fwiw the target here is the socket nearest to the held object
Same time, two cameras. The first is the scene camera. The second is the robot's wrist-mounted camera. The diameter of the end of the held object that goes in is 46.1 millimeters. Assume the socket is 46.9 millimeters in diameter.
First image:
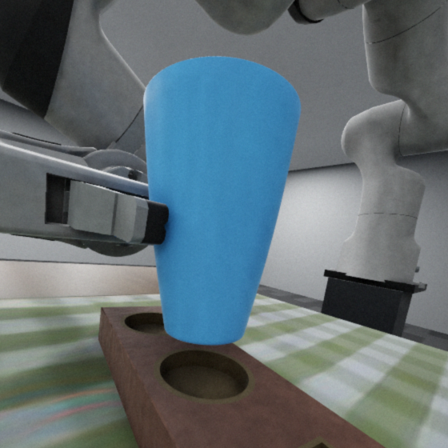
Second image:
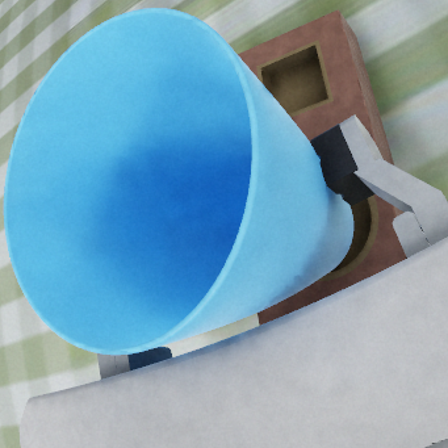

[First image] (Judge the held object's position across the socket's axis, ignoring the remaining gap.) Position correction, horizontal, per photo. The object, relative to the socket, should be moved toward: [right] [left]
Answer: Right
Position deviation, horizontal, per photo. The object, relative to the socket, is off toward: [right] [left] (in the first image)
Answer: Left
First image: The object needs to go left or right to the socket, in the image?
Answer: Right
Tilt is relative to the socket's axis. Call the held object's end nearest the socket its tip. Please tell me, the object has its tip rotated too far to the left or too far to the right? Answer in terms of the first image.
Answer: Too far to the right.
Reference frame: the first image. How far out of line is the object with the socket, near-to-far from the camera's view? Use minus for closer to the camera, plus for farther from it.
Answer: +5.0 mm
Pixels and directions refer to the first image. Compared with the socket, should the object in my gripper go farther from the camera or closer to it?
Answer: It should go closer to the camera.
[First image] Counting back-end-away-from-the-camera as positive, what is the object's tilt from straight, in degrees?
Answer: 3 degrees
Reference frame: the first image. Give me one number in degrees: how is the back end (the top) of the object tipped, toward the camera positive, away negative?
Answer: -3°
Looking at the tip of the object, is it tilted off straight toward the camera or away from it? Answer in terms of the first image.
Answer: Toward
